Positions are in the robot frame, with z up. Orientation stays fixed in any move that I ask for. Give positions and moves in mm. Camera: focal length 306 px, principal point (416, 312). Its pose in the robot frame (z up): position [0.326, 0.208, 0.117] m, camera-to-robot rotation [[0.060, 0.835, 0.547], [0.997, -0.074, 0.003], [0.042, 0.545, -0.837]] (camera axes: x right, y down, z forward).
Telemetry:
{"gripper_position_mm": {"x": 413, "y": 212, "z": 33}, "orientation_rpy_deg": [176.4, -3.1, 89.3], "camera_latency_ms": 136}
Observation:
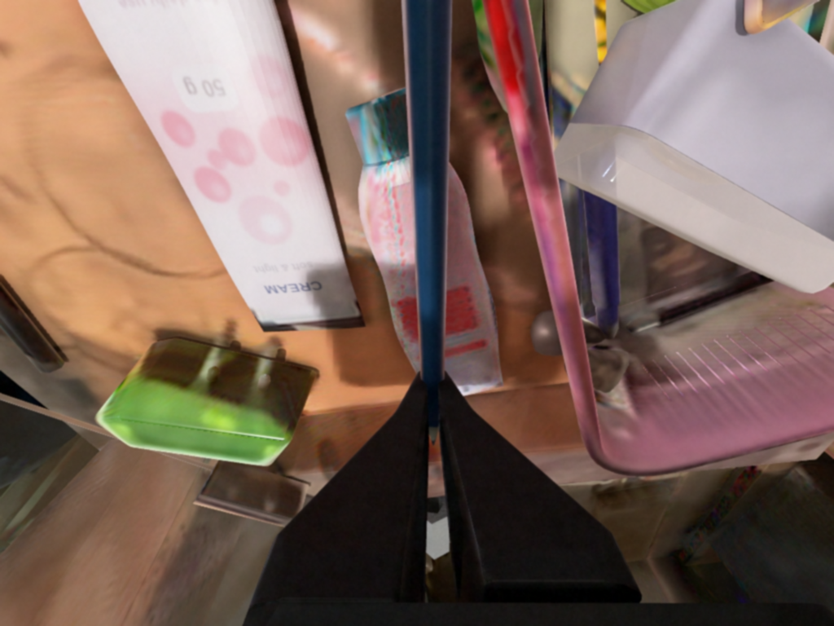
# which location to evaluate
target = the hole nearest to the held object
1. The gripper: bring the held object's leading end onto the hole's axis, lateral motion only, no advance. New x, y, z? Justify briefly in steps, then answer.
Now at {"x": 413, "y": 212, "z": 33}
Move by {"x": 0, "y": -2, "z": -2}
x: 413 + 0 = 413
y: 212 - 2 = 210
z: 33 - 2 = 31
=> {"x": 413, "y": 210, "z": 31}
